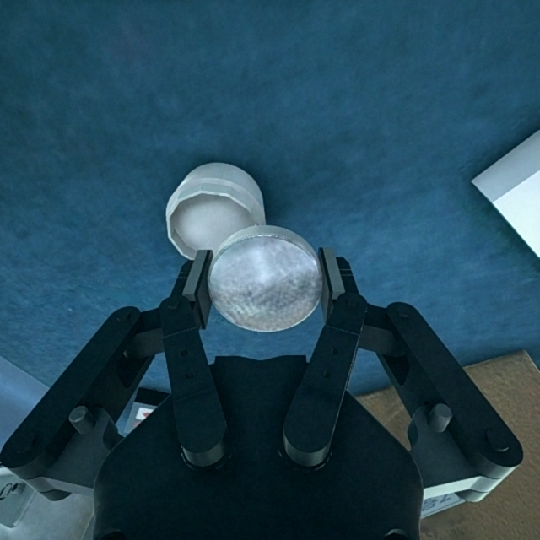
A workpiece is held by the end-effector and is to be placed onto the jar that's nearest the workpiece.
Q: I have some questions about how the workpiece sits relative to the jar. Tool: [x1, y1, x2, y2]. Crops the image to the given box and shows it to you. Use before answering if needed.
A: [140, 140, 430, 430]
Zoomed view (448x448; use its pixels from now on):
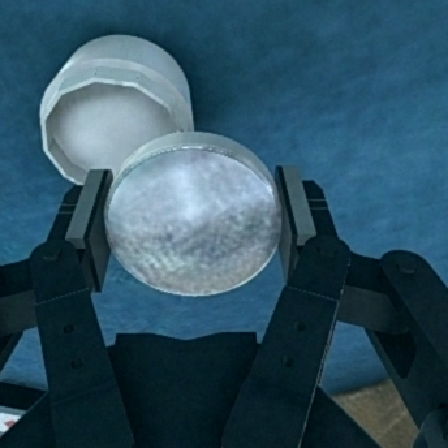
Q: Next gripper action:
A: Tilt the workpiece's tail end 2 degrees right and 12 degrees away from the camera, pivoting on its leading end. Move the workpiece 29.8 mm left and 8.3 mm towards the camera. Then guide it straight on.
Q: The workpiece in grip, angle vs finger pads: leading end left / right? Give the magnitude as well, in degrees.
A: 0 degrees
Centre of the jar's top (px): [113, 143]
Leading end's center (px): [194, 209]
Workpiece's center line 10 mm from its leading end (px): [193, 225]
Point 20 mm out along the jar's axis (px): [104, 181]
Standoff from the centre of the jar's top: 18.0 mm
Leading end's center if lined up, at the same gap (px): [105, 177]
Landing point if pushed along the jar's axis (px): [195, 175]
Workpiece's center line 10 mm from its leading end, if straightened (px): [193, 231]
